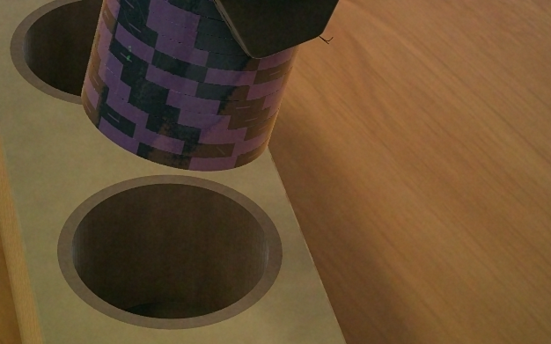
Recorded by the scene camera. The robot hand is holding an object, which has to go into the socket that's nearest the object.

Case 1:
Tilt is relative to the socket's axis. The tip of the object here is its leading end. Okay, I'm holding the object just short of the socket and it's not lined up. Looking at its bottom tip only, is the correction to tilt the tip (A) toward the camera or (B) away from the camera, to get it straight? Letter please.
B
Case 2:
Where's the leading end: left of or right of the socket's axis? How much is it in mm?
Right, 1 mm
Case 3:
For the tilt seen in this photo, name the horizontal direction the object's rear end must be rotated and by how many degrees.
Left, 12°
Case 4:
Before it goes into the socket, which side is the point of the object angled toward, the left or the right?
It's angled toward the left.
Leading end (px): (176, 113)
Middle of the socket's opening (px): (170, 248)
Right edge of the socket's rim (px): (268, 250)
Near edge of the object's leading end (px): (177, 169)
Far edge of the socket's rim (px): (172, 183)
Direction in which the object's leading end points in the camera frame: [-0.28, 0.78, 0.56]
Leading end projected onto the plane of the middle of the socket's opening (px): (172, 247)
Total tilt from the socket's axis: 13°
